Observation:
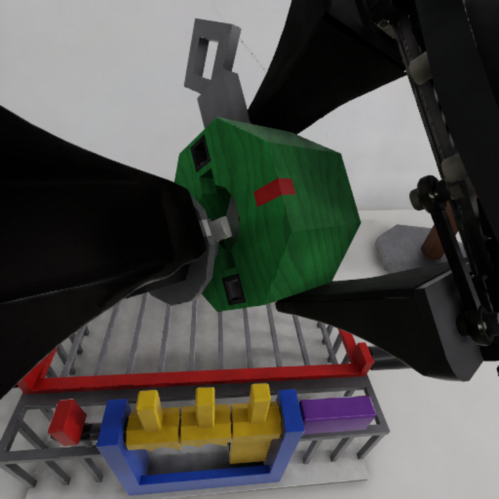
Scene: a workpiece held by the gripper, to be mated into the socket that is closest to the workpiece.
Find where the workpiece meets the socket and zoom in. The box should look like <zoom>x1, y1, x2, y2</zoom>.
<zoom>120, 150, 330, 360</zoom>
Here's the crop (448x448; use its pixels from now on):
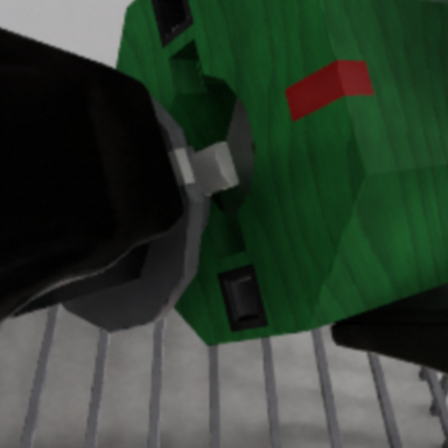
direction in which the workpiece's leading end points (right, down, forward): [0.57, -0.15, 0.81]
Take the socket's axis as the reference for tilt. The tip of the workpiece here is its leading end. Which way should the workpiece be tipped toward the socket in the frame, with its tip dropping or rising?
dropping
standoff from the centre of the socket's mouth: 4.8 mm
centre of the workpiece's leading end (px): (164, 192)
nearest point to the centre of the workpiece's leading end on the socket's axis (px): (183, 151)
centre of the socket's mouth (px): (206, 149)
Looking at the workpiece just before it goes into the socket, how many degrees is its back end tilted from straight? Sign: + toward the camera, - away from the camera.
+12°
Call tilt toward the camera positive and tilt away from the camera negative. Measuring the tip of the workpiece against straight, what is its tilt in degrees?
-12°
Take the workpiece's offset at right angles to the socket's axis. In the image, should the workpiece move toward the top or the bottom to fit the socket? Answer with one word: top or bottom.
top
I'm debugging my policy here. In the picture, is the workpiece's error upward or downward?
Downward
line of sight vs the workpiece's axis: 45°
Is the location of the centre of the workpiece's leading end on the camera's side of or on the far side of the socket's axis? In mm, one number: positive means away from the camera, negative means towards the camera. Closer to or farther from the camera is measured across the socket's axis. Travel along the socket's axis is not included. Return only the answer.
6.9
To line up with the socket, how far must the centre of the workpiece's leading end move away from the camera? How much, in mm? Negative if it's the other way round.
-6.9
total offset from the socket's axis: 9.5 mm
